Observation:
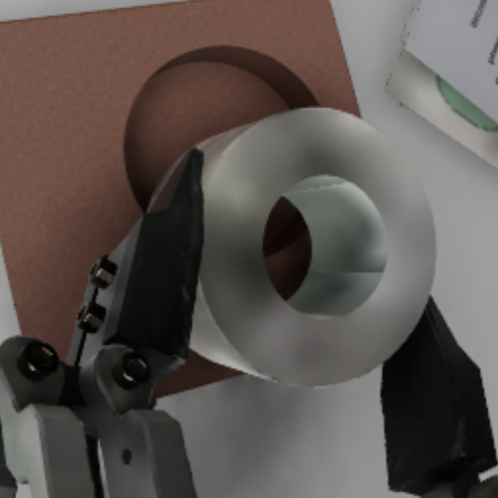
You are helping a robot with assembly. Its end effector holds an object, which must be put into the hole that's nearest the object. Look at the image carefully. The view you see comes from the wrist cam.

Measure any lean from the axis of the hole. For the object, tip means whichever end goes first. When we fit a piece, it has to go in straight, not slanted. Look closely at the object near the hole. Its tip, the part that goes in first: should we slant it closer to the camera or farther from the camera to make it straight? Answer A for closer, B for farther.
B
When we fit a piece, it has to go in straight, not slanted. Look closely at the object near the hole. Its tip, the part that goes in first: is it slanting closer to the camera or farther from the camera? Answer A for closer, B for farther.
A
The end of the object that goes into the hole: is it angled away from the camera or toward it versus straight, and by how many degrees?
Toward the camera, 7°
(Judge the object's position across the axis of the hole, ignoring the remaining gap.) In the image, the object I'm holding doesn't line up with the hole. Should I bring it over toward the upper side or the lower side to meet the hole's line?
upper
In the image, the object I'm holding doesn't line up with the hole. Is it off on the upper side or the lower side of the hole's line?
lower
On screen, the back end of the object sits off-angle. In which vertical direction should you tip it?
Up
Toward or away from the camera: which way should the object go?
Away from the camera
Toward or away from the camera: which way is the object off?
Toward the camera
